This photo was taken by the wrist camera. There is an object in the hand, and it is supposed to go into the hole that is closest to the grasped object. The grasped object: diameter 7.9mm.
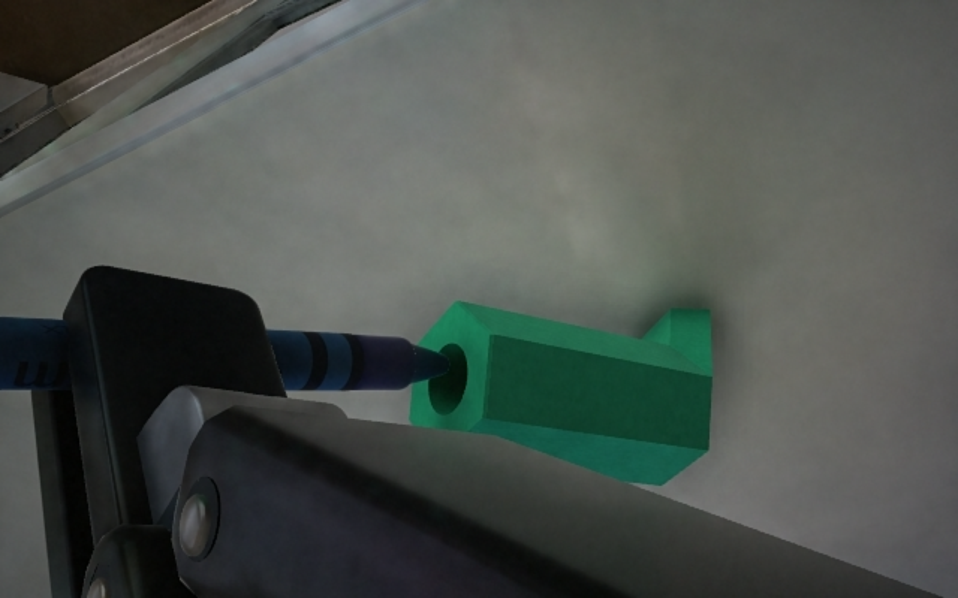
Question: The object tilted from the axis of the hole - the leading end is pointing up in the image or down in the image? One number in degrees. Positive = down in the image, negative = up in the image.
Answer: -6.2
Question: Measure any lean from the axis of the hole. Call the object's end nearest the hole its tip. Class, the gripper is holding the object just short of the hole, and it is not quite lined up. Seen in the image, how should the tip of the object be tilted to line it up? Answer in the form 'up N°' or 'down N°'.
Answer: down 6.2°
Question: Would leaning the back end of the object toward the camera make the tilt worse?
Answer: Yes
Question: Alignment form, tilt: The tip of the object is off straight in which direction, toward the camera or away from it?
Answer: The tip is off straight by 10.7° away from the camera.
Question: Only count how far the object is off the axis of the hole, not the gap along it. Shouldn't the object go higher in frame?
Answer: No
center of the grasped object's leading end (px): (446, 364)
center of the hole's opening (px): (447, 379)
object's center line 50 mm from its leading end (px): (130, 356)
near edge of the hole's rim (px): (466, 382)
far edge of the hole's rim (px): (429, 375)
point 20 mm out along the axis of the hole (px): (327, 359)
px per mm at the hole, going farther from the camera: 3.5
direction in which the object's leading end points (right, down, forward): [0.73, 0.06, 0.69]
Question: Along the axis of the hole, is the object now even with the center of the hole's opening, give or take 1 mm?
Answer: yes
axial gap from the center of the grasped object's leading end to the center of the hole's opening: 0.7 mm
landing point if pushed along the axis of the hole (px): (450, 365)
